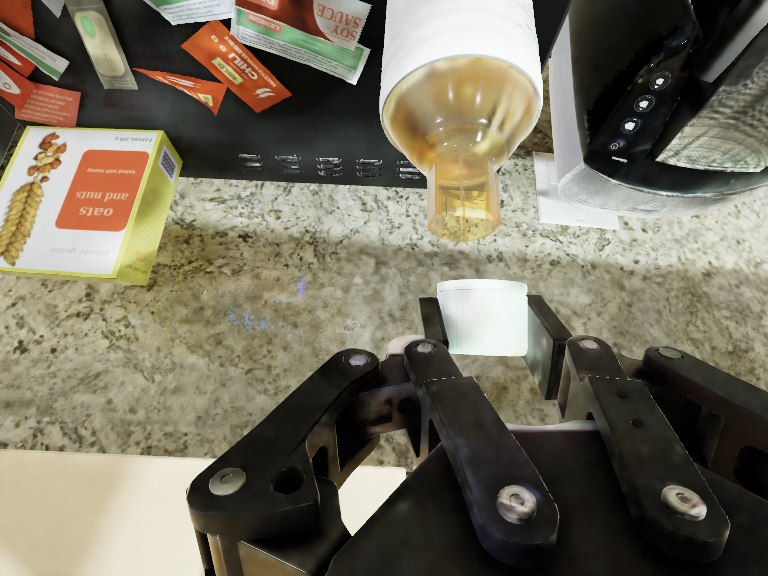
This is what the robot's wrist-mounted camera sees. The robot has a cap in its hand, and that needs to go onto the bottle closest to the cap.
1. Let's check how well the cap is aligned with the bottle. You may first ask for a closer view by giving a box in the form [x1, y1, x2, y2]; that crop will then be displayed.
[390, 180, 600, 390]
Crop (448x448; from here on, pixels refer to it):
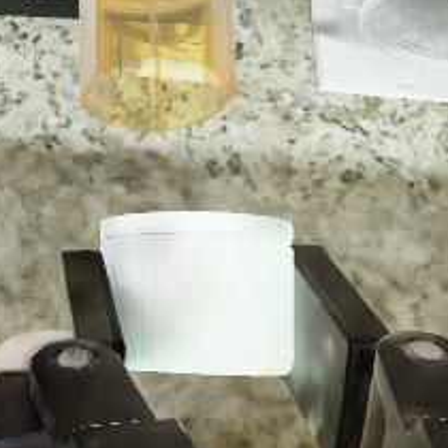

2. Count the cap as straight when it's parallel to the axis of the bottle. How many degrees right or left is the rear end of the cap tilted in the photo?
3° left.

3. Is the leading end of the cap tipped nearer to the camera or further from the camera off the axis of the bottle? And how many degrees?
Nearer, 16°

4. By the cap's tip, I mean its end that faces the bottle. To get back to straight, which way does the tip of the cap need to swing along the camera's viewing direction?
Away from the camera

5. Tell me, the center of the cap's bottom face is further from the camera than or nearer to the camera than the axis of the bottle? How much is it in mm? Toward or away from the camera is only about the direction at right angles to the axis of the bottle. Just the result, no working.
Further, 7.6 mm

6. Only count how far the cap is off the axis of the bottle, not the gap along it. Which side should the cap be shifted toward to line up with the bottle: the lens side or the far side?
the lens side

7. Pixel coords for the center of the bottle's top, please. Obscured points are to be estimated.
(156, 96)

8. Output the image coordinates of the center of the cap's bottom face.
(194, 223)

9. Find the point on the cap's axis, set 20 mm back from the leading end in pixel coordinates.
(192, 342)

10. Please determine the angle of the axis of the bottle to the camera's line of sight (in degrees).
59°

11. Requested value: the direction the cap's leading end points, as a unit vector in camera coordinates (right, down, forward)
[0.04, -0.99, 0.12]

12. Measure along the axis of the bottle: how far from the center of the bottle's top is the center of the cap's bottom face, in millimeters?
20.8 mm

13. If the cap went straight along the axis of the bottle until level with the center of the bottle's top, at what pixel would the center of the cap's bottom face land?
(189, 116)

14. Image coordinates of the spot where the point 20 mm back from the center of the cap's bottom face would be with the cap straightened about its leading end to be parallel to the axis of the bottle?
(199, 337)
